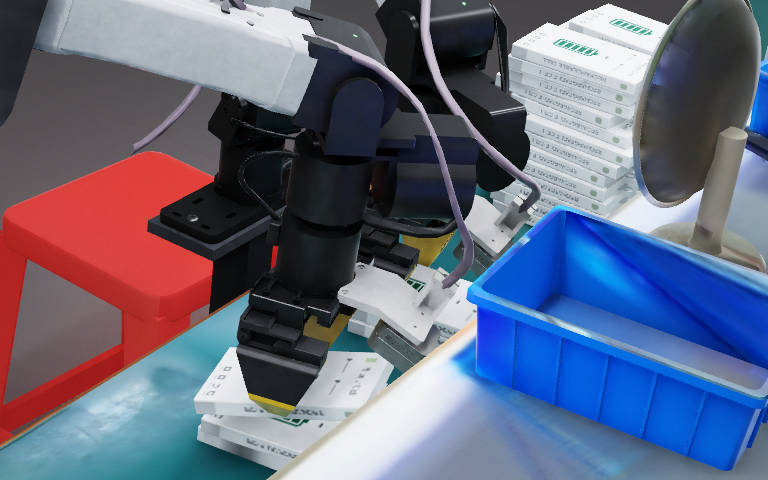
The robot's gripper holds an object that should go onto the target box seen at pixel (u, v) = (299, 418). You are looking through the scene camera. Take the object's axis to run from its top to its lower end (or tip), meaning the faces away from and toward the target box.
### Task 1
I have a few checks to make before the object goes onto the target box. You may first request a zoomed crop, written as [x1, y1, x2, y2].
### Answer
[80, 110, 450, 480]
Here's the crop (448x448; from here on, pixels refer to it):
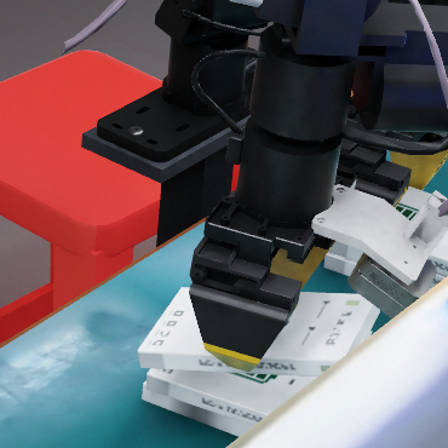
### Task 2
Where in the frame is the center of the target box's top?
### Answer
x=266, y=373
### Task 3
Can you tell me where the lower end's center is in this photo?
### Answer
x=261, y=340
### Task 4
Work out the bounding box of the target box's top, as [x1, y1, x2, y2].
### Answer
[145, 313, 383, 438]
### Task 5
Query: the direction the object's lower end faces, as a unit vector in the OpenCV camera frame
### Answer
[0.11, 0.90, 0.43]
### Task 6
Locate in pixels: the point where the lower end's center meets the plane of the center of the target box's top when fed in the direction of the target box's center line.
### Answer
x=255, y=398
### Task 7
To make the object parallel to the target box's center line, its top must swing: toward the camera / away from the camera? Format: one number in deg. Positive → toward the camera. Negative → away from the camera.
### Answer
+4
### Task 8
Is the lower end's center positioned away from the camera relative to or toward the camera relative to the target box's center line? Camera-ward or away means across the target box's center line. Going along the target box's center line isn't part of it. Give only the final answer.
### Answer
toward
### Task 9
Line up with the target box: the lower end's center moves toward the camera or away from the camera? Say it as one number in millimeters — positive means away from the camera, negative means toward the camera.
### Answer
+28.6
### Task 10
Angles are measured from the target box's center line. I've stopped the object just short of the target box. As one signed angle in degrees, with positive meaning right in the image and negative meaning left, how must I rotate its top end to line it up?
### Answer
13°
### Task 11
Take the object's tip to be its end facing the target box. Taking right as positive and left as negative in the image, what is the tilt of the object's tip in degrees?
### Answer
13°
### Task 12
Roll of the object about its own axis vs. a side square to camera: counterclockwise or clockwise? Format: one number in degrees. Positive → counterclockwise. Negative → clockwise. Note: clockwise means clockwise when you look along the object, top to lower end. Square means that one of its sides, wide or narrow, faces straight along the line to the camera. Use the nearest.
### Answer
-23
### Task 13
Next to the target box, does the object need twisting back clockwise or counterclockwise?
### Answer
clockwise
